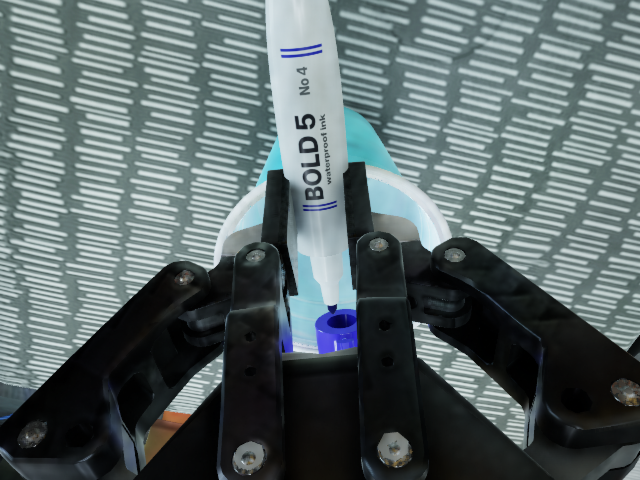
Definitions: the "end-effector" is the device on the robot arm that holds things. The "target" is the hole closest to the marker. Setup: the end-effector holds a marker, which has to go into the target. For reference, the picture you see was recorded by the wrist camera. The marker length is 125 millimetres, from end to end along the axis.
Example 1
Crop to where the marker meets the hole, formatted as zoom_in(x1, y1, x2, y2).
zoom_in(270, 270, 390, 390)
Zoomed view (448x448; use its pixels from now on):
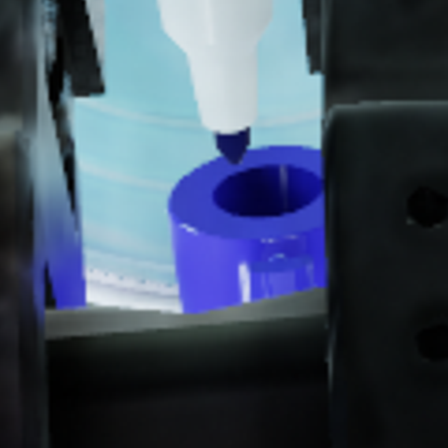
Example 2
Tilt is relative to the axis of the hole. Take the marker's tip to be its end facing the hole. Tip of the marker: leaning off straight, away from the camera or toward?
Away
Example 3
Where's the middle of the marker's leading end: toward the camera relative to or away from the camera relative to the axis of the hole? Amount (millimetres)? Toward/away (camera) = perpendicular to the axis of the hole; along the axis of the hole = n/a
Toward, 5 mm
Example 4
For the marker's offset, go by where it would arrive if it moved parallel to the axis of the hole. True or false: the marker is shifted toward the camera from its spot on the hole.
True
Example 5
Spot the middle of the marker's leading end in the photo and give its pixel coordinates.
(235, 164)
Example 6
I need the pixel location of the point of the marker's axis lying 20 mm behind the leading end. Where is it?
(219, 34)
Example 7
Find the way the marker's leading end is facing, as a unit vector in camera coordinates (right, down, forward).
[0.10, 0.74, 0.66]
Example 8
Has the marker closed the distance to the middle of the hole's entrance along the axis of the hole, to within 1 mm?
No
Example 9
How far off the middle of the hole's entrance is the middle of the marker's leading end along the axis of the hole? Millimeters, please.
8 mm
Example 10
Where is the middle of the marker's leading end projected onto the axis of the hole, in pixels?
(261, 133)
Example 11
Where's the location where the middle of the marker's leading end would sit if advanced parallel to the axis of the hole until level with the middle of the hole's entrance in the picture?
(241, 224)
